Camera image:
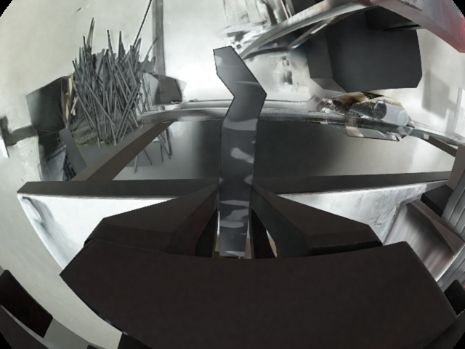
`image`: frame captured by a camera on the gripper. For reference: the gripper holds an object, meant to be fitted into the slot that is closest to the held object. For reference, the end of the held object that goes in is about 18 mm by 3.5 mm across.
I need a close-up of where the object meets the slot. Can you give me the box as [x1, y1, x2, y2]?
[170, 160, 280, 270]
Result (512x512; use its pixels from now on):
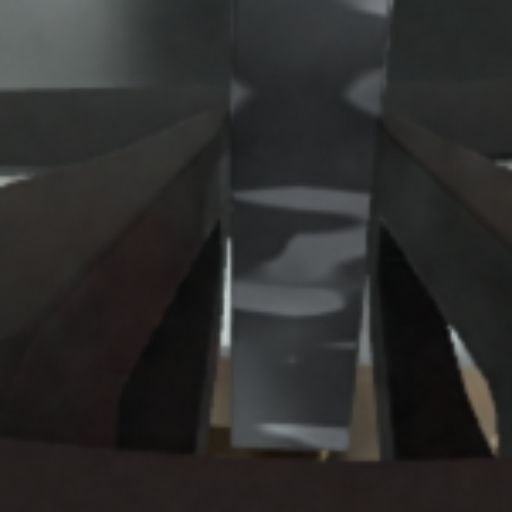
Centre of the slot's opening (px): [261, 442]
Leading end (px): [289, 442]
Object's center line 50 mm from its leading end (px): [303, 175]
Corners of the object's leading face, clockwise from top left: [231, 431], [347, 436], [348, 453], [229, 448]
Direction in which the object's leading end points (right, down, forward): [-0.03, 0.89, 0.45]
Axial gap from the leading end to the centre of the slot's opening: 0.7 mm
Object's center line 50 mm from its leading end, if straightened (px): [336, 177]
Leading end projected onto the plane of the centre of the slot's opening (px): [288, 445]
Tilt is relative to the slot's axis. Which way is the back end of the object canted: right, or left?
It's canted left.
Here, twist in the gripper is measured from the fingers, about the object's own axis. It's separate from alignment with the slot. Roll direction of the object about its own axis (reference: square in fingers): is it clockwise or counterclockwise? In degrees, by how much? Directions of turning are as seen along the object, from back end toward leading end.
Clockwise, 1 degree
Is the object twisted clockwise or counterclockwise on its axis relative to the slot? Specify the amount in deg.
Clockwise, 3 degrees
